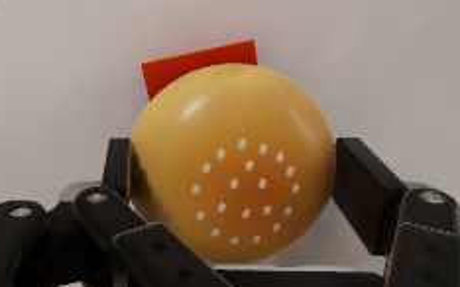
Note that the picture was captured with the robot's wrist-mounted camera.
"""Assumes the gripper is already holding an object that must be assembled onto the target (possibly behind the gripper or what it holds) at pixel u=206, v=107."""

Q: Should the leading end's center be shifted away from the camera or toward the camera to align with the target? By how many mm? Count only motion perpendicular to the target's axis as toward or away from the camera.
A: Toward, 21.6 mm
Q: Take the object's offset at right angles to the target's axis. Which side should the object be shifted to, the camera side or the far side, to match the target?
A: The camera side, 21.6 mm.
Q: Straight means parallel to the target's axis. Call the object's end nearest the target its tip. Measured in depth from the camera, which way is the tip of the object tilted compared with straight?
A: Away from the camera
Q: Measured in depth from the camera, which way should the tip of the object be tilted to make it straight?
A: Toward the camera
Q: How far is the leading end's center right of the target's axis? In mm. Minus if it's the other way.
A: 0.9
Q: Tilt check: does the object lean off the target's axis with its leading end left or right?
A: Left
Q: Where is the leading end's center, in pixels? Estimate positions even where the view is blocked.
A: (228, 167)
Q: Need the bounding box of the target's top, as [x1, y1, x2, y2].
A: [139, 38, 269, 167]
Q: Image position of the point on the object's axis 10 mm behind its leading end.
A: (233, 177)
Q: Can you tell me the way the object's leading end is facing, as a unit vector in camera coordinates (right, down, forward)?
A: [0.02, -0.26, 0.97]
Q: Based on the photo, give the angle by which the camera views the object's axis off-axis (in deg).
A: 21 degrees
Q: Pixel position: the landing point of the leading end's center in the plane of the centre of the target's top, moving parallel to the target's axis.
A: (225, 158)
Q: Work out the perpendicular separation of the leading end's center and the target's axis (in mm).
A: 21.6 mm
